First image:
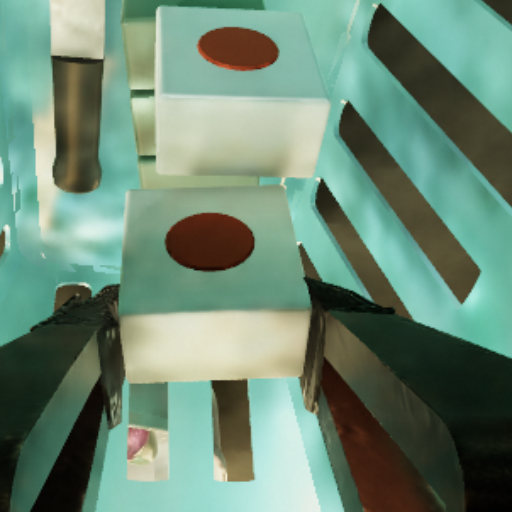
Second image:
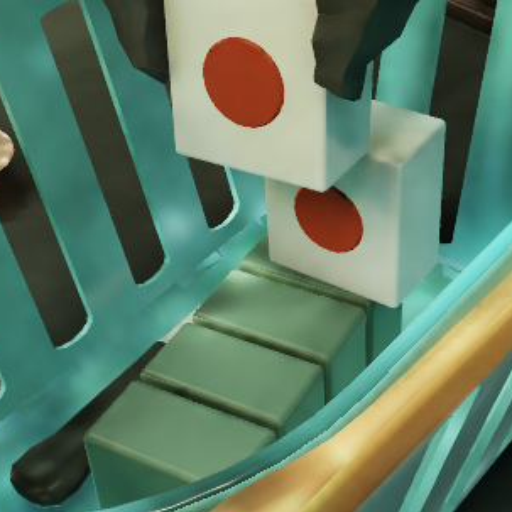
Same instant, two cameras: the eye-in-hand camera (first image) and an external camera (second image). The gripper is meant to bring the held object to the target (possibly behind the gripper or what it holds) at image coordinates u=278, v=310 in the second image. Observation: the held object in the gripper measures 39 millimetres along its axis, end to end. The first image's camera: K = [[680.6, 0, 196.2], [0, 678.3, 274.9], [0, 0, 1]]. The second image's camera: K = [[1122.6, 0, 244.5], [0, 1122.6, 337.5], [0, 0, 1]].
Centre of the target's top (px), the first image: (198,125)
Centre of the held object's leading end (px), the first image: (205,220)
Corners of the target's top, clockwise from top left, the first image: (128,97), (265,90), (262,151), (136,158)
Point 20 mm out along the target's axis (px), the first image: (202,171)
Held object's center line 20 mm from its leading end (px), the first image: (210,279)
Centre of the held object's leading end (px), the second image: (272,153)
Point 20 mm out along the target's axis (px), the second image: (273,240)
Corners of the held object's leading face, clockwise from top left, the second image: (173,154), (226,115), (371,151), (324,195)
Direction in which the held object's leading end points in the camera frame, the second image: [0.03, 0.79, 0.61]
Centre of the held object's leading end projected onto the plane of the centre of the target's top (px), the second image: (281,305)
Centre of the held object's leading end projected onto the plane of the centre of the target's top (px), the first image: (196,119)
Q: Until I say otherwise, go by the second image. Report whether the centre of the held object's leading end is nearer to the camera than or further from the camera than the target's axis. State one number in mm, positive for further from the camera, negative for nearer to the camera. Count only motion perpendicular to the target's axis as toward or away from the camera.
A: 2
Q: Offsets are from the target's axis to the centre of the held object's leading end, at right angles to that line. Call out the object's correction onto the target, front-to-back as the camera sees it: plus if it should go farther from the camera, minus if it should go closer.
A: -2 mm
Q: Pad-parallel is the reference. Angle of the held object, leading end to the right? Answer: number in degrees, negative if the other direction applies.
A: 0
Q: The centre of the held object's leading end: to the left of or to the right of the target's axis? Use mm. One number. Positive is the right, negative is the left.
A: 1
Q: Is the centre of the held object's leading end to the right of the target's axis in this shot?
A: Yes
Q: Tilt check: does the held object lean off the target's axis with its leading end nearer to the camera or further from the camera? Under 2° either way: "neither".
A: Nearer
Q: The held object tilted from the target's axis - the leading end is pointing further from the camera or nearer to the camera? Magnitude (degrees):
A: Nearer, 4°
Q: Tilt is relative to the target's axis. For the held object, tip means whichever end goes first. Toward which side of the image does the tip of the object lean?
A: Left
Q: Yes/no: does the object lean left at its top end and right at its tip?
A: no
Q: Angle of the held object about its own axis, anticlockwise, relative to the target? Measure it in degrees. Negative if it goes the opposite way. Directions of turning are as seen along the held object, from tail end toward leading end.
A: -1
